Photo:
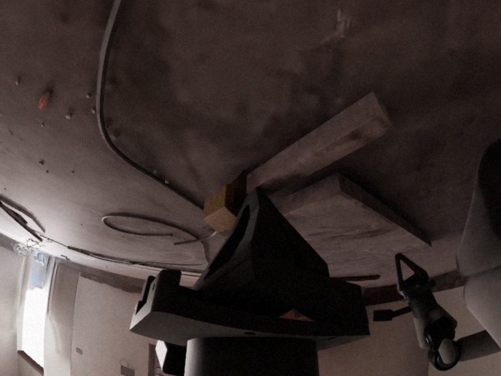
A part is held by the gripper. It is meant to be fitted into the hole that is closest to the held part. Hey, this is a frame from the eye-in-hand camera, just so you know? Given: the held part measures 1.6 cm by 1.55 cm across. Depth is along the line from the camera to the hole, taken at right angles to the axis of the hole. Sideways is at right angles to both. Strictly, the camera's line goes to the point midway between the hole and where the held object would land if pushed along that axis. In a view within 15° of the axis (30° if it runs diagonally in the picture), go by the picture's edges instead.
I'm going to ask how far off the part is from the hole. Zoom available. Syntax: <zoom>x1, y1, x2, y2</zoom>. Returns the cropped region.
<zoom>220, 150, 330, 260</zoom>
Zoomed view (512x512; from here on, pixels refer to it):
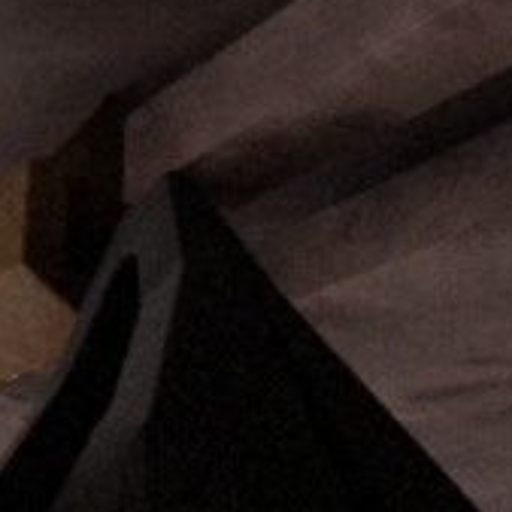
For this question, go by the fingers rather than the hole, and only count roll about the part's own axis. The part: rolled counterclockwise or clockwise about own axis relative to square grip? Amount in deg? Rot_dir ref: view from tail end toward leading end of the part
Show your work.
Across its leading end, its midline runs from [162, 216] to [163, 131]
Square in the fingers, that would run from [155, 213] to [170, 135]
So it's rolled about 11° counterclockwise
Answer: 11° counterclockwise
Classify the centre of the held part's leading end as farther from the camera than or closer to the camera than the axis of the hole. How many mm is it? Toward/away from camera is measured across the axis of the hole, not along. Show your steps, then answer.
Leading end at [162, 173], hole at [106, 235]
Gap along the axis ≈ 13.0 mm
Pushed straight in, it lands at [116, 200]
Its miss has a component of 25.4 px farther from the camera
Scale that way ≈ 4.41 px/mm
Offset = 25.4 / 4.41 = 5.8 mm
Answer: 5.8 mm farther
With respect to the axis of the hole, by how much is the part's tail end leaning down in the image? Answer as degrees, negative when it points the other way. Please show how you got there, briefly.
Leading end at [162, 173]
50 mm back along its center line: [394, 34]
If it were straight, that would be at [394, 34]
The difference has a component of 0.3 px up in the image
At about 7.62 px/mm, that's 0.3 / 7.62 = 0.0 mm
Its tail end leans asin(0.0 / 50) = 0° that way
Answer: 0
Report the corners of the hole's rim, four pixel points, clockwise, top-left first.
[67, 177], [147, 205], [145, 292], [62, 267]
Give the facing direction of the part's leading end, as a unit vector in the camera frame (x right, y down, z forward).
[-0.60, 0.36, 0.71]
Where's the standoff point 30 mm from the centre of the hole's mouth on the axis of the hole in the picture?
[223, 169]
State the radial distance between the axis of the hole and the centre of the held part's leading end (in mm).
7.1
